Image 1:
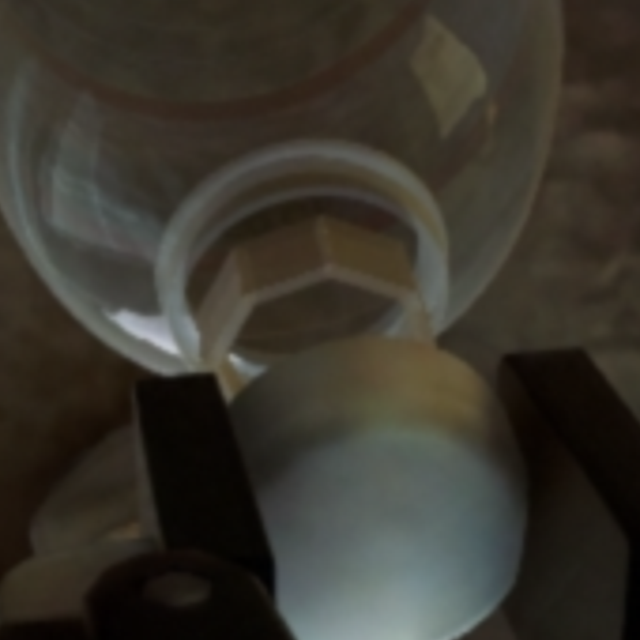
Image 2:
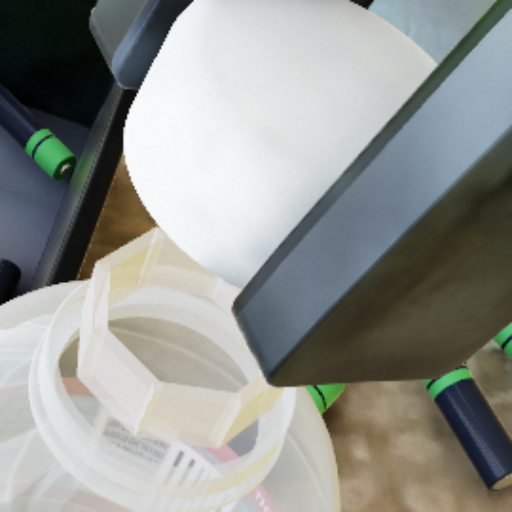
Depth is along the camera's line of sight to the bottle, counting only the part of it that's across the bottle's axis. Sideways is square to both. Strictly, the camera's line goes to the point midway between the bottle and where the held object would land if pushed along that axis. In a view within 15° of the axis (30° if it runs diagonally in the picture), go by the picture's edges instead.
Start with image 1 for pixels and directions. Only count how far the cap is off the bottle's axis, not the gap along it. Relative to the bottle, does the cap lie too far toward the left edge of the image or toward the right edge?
It lies too far toward the right edge.
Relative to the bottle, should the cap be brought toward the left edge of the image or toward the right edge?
It should be brought toward the left edge.
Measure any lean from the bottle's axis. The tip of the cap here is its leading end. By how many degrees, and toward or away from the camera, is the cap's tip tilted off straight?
7 degrees, away from the camera.
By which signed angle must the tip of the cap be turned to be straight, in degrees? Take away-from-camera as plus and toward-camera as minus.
-7°
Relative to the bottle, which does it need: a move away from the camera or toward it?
away
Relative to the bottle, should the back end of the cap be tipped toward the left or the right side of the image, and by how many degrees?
Toward the left side, 3 degrees
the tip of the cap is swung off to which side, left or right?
left
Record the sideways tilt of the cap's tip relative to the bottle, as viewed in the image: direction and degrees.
Left, 3°
